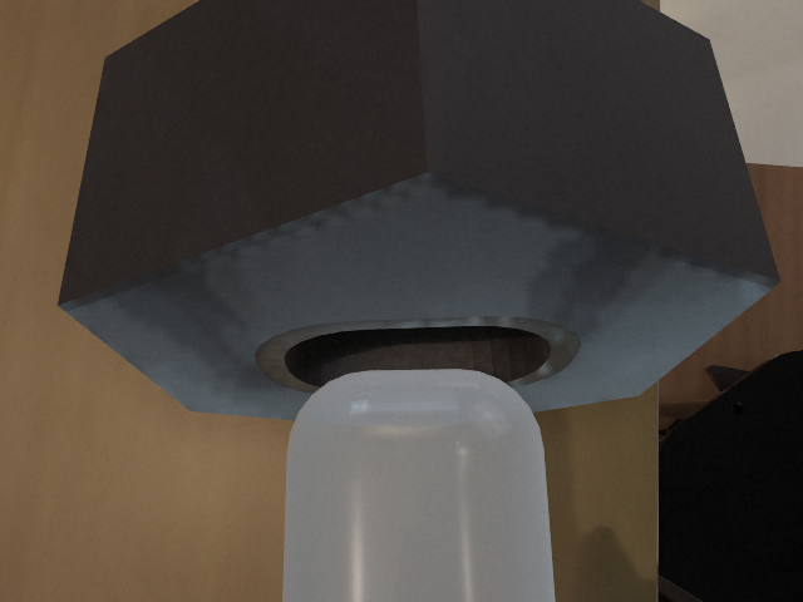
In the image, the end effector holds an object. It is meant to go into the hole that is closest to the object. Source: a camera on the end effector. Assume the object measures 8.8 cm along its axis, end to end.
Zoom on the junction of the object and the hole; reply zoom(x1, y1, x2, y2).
zoom(100, 122, 580, 602)
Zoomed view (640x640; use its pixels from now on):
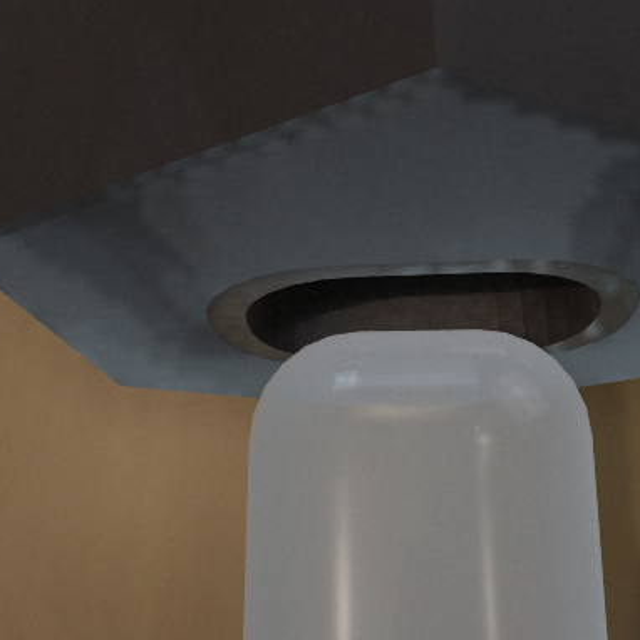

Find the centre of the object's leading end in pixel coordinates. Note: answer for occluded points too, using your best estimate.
x=417, y=334

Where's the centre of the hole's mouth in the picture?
x=423, y=322

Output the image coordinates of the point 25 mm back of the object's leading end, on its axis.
x=423, y=587

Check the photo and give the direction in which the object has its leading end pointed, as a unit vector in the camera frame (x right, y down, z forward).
[-0.02, -0.96, 0.27]

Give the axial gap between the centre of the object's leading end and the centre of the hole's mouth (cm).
0.07 cm

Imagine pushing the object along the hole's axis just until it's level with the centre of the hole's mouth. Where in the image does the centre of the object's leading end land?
x=417, y=327

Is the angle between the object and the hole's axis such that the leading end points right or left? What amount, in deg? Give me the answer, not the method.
Right, 1°

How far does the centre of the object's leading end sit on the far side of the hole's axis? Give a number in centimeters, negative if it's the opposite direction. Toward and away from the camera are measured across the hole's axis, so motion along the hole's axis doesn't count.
+0.19

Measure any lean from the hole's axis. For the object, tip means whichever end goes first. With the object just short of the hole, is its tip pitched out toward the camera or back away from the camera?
Out toward the camera

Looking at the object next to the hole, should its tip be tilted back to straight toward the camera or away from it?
Its tip should be tilted back away from the camera.
